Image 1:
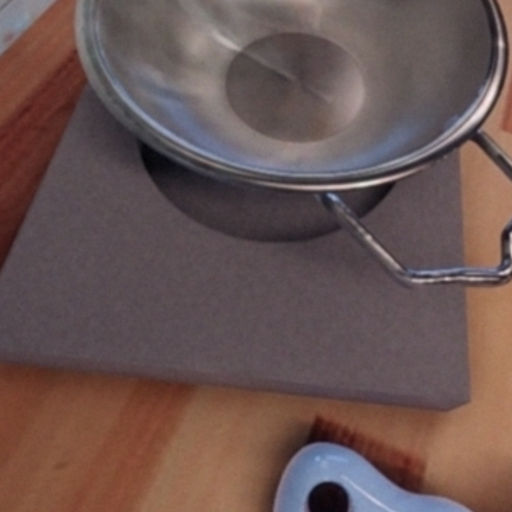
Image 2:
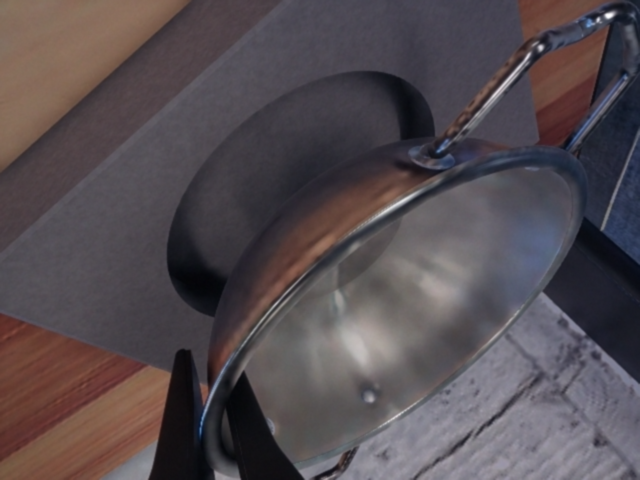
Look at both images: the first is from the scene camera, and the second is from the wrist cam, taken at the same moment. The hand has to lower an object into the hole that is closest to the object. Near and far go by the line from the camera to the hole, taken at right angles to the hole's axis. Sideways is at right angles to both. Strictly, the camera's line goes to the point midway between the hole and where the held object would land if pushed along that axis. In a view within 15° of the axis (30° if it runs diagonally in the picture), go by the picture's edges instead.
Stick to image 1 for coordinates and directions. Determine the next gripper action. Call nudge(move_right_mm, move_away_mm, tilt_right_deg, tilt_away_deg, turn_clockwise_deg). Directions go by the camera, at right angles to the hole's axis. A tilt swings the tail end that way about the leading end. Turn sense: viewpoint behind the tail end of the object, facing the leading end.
nudge(-3.9, -0.1, 0, -1, 0)

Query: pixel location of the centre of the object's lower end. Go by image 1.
[295, 84]

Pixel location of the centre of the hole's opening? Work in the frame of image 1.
[278, 113]

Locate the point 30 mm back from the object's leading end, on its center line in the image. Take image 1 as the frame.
[305, 3]

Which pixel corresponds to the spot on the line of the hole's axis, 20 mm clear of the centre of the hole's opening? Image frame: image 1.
[282, 71]

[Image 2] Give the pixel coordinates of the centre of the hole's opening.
[312, 210]

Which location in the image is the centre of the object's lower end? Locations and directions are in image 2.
[338, 242]

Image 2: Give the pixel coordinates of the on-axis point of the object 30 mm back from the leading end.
[414, 336]

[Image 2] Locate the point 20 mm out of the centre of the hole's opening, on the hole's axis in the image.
[357, 262]

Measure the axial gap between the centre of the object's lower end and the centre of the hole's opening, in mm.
14.7 mm

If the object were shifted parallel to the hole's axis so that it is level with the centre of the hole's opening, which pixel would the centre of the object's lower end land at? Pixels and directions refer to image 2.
[305, 204]

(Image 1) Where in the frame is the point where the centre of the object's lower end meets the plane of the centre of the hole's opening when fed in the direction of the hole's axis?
[292, 115]
